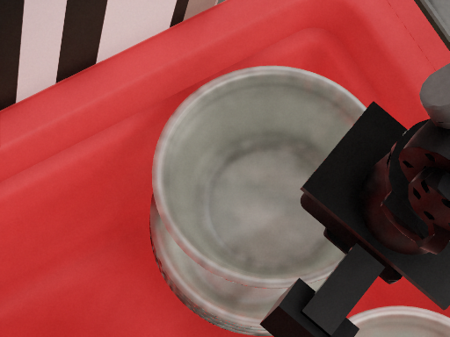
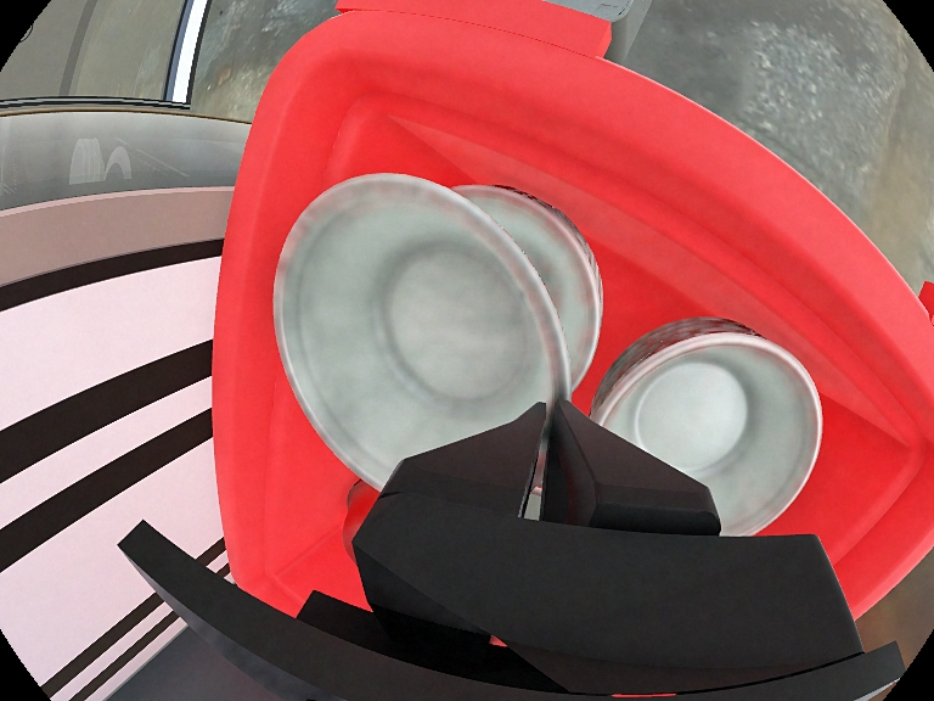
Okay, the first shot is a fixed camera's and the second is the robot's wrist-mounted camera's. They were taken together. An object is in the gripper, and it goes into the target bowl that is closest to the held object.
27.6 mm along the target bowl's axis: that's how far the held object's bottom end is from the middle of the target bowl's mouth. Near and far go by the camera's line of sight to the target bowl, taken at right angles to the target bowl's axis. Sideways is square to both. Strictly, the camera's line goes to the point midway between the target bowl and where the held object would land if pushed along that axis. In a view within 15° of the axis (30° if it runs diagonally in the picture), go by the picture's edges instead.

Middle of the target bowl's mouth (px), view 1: [261, 219]
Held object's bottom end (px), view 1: [270, 205]
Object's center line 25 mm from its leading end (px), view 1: [271, 191]
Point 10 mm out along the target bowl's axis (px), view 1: [263, 214]
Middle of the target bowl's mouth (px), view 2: [468, 316]
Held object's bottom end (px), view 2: [451, 328]
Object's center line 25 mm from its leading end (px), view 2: [424, 344]
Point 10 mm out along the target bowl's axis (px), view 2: [462, 320]
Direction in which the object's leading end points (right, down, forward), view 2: [0.47, -0.35, 0.81]
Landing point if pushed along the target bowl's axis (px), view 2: [470, 316]
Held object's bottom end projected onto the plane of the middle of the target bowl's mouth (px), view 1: [262, 220]
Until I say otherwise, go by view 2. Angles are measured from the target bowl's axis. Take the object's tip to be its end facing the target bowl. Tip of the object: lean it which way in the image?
Left
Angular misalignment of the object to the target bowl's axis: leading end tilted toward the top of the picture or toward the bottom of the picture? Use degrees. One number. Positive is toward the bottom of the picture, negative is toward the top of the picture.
-4
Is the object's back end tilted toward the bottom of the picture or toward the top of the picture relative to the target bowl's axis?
Down
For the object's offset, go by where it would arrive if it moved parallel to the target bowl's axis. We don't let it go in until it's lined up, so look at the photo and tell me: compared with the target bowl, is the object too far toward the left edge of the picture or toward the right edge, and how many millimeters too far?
Toward the right edge, 1 mm
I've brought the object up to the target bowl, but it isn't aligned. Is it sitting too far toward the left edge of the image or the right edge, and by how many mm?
The right edge, 1 mm
